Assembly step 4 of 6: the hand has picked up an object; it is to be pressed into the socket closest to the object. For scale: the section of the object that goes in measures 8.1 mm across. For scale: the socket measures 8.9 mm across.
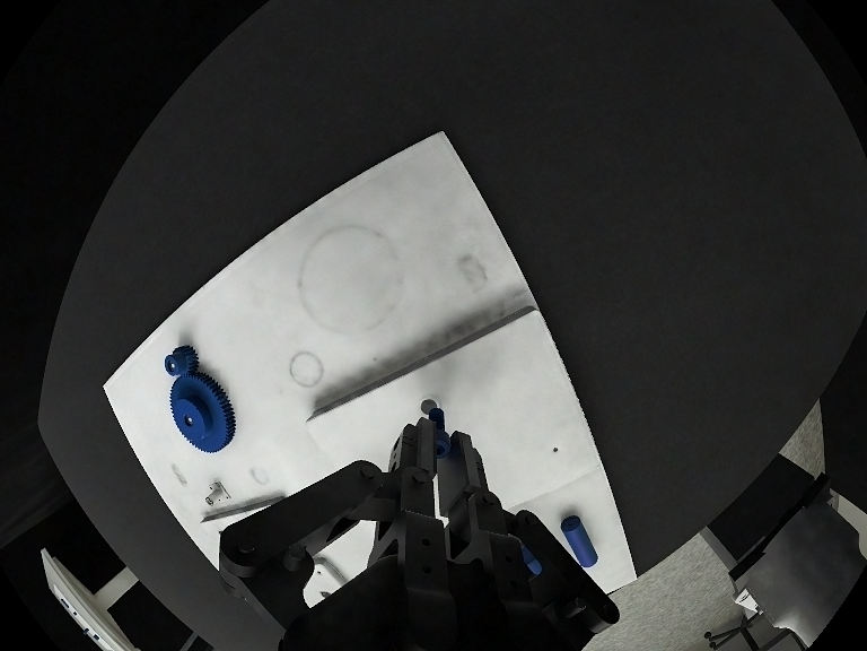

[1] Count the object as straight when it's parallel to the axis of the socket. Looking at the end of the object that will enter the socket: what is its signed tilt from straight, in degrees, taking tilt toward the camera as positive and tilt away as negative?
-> 14°
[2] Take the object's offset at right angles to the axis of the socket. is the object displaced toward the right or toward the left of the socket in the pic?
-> toward the right
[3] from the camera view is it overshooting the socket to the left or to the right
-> to the right
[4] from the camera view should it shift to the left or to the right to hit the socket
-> to the left
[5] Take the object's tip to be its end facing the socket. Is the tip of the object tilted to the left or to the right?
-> The tip is tilted to the left.
